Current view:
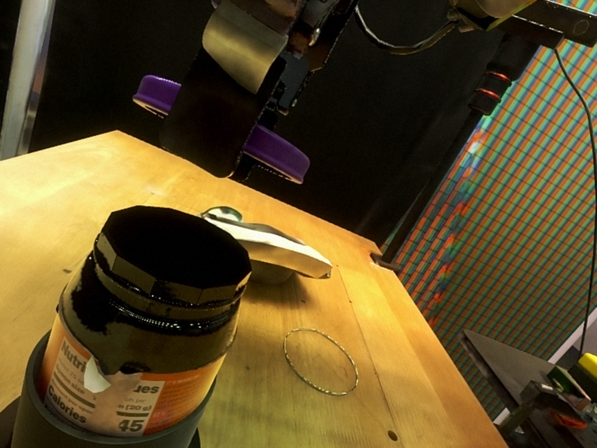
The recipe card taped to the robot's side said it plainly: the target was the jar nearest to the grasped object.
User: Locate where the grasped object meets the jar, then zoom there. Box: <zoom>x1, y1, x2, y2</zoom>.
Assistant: <zoom>20, 40, 320, 340</zoom>
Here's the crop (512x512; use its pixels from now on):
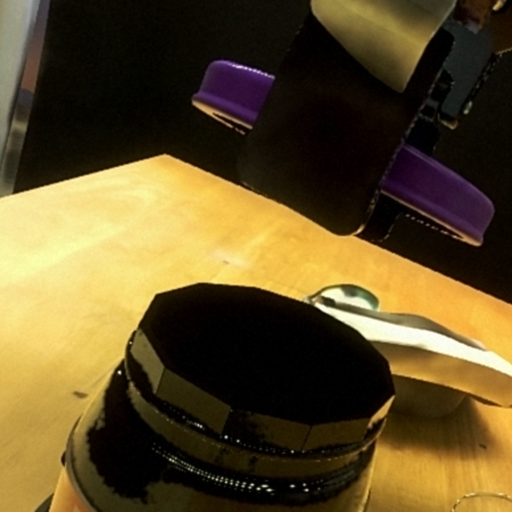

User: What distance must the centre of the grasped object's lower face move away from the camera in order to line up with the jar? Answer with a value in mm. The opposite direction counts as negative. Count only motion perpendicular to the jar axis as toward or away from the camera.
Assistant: -2.8

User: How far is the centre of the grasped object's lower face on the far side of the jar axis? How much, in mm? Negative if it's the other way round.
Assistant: +2.8

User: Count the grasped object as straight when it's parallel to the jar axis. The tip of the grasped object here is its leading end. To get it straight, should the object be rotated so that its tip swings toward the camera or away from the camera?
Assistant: Away from the camera

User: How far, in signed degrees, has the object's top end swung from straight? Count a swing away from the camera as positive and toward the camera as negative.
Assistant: +13°

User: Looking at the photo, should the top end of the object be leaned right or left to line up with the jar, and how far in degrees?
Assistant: Left, 3°

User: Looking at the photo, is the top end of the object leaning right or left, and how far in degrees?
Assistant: Right, 3°

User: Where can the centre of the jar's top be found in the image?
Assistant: (279, 344)

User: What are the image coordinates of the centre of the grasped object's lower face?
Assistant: (345, 181)

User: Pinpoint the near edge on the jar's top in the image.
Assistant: (252, 413)

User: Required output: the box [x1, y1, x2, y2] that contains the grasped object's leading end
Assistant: [190, 101, 480, 246]

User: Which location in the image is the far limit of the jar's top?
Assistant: (298, 298)

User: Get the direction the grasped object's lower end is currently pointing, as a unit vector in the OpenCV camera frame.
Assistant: [-0.43, 0.90, 0.07]

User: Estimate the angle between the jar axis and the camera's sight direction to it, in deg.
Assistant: 62

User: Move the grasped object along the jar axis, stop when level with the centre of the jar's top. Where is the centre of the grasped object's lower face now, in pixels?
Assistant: (282, 339)
